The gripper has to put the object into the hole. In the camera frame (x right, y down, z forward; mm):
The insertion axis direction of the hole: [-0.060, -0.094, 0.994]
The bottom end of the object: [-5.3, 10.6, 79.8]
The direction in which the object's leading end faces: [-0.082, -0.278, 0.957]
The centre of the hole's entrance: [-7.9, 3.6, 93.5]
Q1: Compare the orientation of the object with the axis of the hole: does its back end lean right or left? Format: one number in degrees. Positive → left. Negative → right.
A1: -1
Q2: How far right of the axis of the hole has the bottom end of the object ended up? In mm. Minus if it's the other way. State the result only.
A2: 1.8
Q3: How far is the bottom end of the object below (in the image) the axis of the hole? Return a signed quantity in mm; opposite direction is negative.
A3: 5.6
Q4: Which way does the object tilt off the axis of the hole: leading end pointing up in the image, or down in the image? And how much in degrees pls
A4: up, 11 degrees
